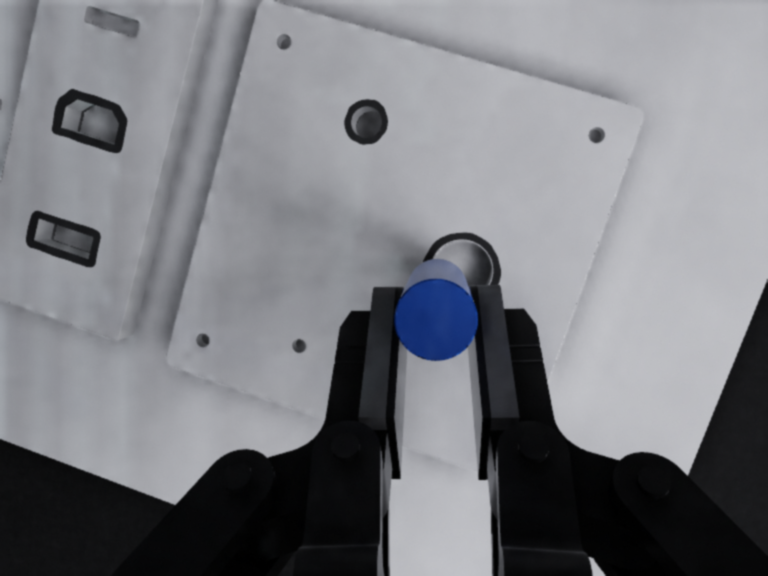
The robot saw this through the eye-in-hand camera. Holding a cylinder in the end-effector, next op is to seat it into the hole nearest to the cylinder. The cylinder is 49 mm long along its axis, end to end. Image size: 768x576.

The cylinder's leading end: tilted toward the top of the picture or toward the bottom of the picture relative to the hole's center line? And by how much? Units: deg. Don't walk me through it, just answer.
up, 1°

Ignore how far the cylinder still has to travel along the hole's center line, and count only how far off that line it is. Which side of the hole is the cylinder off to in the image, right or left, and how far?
Left, 6 mm

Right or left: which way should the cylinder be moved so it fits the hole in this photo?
right

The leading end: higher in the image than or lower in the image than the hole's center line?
lower
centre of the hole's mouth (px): (461, 270)
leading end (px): (437, 288)
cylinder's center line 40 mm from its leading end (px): (436, 312)
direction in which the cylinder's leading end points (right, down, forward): [0.09, -0.12, 0.99]

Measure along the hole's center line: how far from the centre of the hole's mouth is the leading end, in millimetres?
Hard to tell from nearly end-on: about 1 to 19 mm. A side view would help.
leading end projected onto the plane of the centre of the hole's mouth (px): (438, 285)
